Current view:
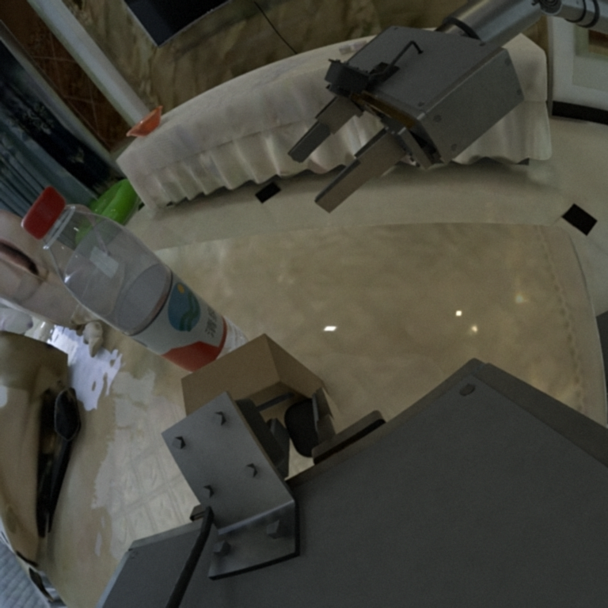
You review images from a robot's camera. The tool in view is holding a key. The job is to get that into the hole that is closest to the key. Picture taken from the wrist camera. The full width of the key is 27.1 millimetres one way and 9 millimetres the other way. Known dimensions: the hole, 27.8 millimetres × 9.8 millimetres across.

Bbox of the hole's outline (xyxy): [246, 394, 289, 414]
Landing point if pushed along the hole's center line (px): (299, 401)

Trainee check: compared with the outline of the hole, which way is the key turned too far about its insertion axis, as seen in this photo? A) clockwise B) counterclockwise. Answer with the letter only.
A

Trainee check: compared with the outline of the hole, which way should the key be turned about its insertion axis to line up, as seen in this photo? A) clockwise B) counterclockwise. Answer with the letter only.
B

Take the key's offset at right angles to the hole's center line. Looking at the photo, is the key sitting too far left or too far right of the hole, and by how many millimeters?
Too far right, 18.7 mm

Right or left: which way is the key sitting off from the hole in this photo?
right
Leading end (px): (299, 402)
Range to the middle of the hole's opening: 17.7 cm

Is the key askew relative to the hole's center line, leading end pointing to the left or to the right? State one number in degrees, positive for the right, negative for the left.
-3

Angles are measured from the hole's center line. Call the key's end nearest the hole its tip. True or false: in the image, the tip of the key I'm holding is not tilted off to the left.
False
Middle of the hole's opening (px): (267, 404)
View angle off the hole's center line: 69°
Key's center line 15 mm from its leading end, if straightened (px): (307, 423)

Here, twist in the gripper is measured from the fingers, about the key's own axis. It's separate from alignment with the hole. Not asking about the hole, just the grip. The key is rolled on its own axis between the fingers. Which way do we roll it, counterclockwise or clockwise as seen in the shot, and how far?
Counterclockwise, 12°

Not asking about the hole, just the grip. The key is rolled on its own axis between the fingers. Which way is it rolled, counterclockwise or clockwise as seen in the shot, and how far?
Clockwise, 12°
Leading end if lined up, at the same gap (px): (267, 405)

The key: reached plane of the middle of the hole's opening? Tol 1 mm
Yes

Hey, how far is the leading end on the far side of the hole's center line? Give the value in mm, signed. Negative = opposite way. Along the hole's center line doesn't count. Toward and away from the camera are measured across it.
+10.7
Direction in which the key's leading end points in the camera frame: [-0.37, -0.70, 0.61]
